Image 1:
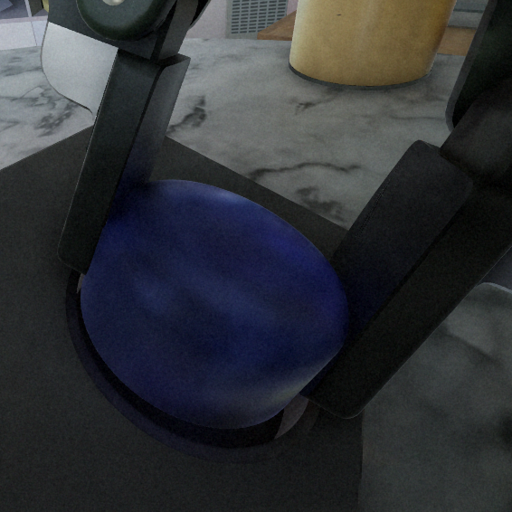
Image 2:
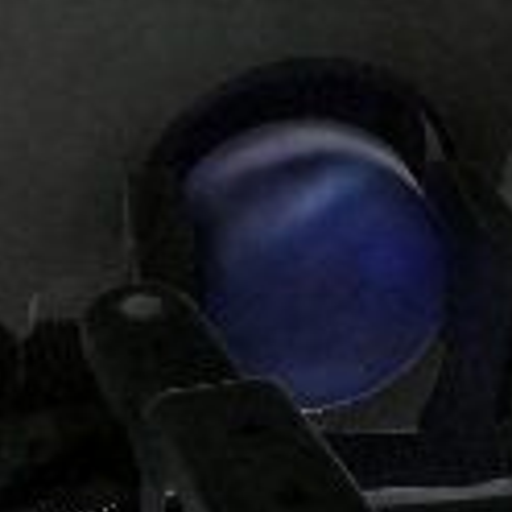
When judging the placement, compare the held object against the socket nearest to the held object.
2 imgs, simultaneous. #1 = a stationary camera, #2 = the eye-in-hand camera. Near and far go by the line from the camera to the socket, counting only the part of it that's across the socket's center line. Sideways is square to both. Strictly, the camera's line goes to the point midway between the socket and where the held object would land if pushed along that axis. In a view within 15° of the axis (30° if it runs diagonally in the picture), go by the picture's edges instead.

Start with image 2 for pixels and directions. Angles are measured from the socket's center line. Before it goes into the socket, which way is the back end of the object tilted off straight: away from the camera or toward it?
The back end is tilted 5° toward the camera.
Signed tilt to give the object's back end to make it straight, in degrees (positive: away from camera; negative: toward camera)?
+5°
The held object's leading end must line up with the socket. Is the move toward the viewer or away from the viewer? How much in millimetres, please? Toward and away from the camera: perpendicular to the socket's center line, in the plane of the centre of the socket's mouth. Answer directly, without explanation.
3.1 mm toward
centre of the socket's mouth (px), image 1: (193, 310)
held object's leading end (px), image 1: (187, 312)
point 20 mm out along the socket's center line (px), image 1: (238, 234)
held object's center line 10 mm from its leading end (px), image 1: (209, 270)
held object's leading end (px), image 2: (292, 241)
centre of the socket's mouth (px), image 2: (299, 207)
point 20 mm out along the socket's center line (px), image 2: (328, 289)
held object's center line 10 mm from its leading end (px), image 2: (305, 276)
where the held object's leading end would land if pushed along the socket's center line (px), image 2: (288, 229)
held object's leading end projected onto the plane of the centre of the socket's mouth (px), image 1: (182, 322)
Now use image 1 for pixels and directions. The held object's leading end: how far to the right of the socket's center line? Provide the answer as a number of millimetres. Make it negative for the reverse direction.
-0.8
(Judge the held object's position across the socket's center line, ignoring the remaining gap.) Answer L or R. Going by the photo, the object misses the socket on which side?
L
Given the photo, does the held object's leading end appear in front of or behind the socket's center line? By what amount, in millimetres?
3.8 mm in front
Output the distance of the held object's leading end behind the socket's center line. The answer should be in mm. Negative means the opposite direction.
-3.8
